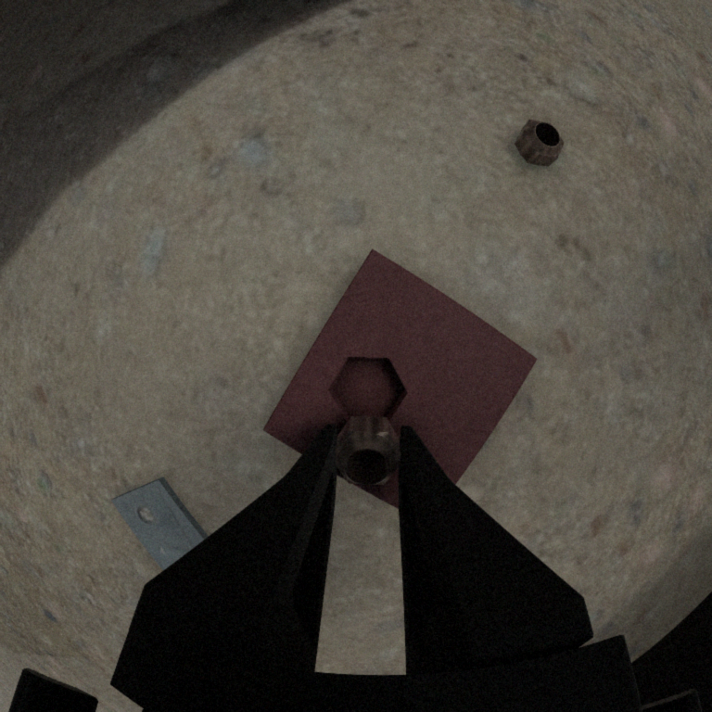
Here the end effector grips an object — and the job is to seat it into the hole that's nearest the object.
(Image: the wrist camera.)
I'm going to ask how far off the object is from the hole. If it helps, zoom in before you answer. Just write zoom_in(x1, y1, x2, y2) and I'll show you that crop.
zoom_in(250, 270, 520, 540)
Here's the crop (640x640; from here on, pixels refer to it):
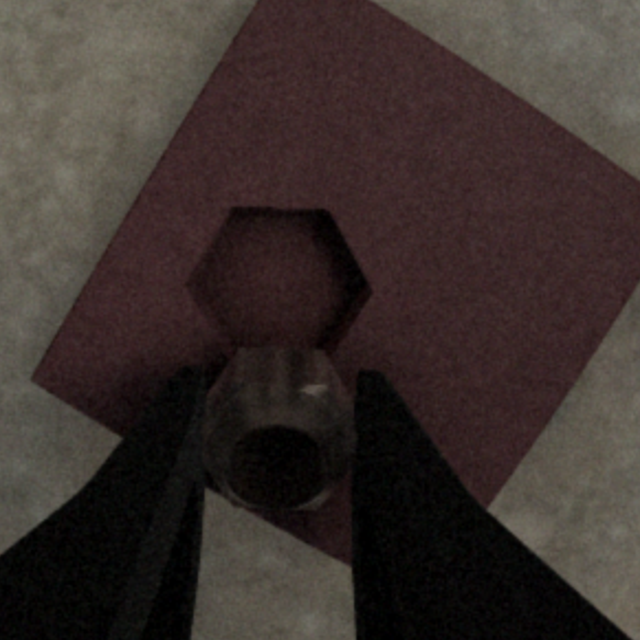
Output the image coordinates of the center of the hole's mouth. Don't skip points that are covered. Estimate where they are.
[279, 288]
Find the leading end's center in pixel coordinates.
[278, 405]
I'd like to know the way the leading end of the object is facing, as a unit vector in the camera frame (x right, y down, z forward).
[0.04, -0.29, 0.96]
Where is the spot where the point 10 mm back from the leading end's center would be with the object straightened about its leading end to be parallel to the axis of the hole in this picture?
[279, 430]
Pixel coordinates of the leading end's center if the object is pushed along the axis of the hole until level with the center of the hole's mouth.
[278, 387]
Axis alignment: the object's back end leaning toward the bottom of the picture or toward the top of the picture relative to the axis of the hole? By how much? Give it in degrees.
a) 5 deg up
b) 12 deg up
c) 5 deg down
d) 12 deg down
d
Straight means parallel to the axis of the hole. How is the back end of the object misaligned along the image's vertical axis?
Tilted down
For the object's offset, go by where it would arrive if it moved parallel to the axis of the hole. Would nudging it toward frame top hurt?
No
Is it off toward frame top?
No
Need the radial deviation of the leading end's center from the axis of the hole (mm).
14.9 mm
